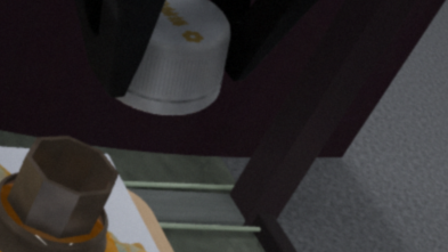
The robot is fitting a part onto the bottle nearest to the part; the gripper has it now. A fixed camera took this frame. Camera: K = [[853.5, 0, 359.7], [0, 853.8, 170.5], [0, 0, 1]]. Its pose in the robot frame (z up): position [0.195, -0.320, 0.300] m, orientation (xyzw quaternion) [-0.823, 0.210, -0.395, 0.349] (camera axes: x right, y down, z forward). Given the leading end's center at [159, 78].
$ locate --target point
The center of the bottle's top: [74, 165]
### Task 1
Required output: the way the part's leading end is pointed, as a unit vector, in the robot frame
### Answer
[0.26, -0.07, -0.96]

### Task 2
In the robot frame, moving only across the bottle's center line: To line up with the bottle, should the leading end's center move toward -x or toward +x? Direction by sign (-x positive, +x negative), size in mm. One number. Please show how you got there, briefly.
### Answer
Move to the right ≈ -9.9 mm, along [0.70, -0.71, 0.00]
Move away from the viewer ≈ 1.0 mm, along [0.71, 0.70, 0.00]
x: -9.9 × 0.7 + 1.0 × 0.71 = -6.2 mm
Answer: 6.2

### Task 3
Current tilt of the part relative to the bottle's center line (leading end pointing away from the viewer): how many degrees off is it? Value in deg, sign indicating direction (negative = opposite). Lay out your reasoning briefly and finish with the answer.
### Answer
Leading end at [159, 78]
10 mm back along its center line: [165, 45]
If it were straight, that would be at [175, 46]
The difference has a component of 2.4 px toward the viewer
At about 1.72 px/mm, that's 2.4 / 1.72 = 1.4 mm
Its upper end leans asin(1.4 / 10) = 8° that way, so its leading end points away from the viewer
Answer: 8

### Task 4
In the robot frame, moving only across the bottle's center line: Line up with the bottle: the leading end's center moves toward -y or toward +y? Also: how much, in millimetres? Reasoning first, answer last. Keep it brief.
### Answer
Move to the right ≈ -9.9 mm, along [0.70, -0.71, 0.00]
Move away from the viewer ≈ 1.0 mm, along [0.71, 0.70, 0.00]
y: -9.9 × -0.71 + 1.0 × 0.7 = 7.7 mm
Answer: 7.7 mm +y

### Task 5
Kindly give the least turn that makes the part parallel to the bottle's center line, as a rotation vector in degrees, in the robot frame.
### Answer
[4, 15, 0]

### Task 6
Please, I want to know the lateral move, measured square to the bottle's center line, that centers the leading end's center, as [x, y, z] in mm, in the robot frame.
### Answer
[-6.3, 7.8, 0.0]

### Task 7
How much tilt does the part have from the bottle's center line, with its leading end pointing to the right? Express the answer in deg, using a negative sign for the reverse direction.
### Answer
13

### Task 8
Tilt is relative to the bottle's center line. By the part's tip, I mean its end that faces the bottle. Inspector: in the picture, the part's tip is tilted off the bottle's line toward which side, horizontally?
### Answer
Right

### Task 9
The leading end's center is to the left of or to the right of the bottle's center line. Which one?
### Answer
Right

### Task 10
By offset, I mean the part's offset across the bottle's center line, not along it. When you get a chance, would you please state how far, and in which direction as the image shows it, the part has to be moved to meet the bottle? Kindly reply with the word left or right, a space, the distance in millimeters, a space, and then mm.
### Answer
left 9.9 mm

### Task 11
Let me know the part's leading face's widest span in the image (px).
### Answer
124

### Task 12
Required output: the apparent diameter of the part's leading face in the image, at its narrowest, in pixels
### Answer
69

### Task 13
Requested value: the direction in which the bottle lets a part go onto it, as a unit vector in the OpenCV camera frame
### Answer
[-0.50, 0.74, 0.44]

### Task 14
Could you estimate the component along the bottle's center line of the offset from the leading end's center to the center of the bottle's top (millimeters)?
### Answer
36.6

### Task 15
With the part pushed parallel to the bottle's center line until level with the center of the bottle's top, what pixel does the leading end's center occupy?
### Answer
[107, 182]

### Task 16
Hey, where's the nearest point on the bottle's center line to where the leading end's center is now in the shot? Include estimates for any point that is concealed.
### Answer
[124, 58]
